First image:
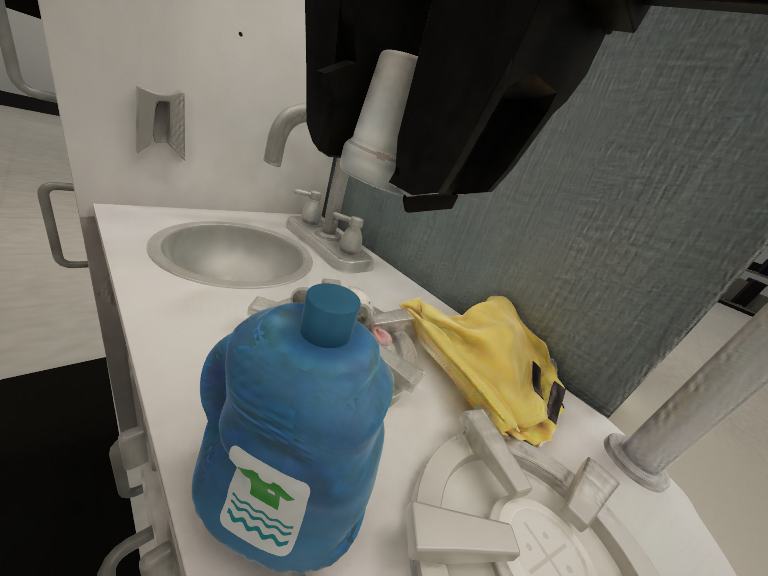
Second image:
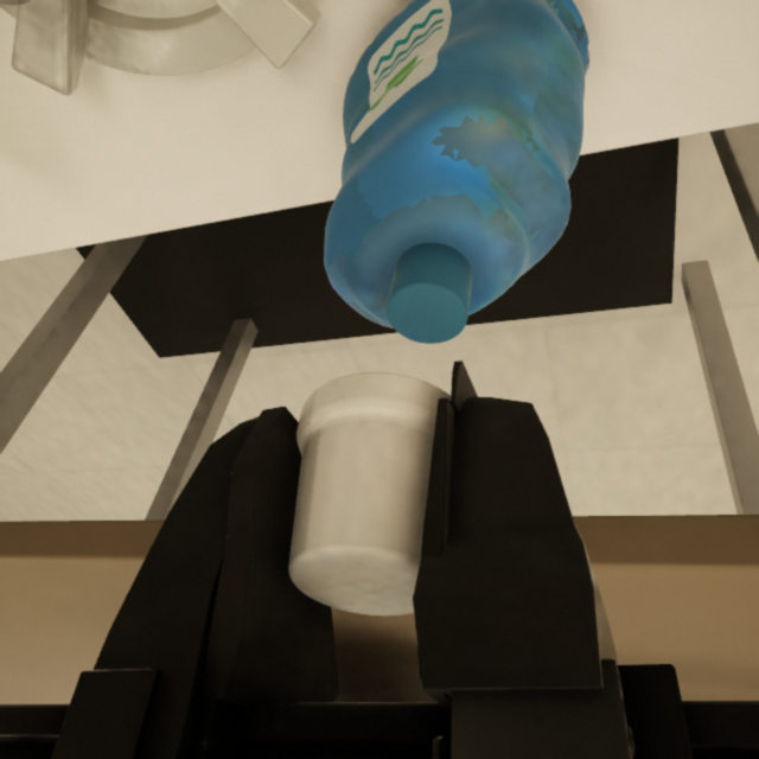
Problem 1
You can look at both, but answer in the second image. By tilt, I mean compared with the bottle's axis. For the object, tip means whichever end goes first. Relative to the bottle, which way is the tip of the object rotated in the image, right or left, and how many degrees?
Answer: Left, 3 degrees
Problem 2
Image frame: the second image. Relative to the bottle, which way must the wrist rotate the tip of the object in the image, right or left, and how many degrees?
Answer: Right, 3 degrees
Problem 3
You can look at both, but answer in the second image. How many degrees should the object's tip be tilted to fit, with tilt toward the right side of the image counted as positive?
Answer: 3°
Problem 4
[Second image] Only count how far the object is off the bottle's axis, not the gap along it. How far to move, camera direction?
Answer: 7.3 mm away from the camera.
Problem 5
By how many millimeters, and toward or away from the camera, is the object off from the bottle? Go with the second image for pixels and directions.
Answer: 7.3 mm toward the camera.
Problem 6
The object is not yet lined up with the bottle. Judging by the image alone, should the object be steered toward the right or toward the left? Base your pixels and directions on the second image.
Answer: Toward the right
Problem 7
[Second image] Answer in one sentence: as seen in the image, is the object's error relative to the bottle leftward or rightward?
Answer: Its error is leftward.
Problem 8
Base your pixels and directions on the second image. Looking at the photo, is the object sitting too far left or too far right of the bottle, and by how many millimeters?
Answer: Too far left, 3.3 mm
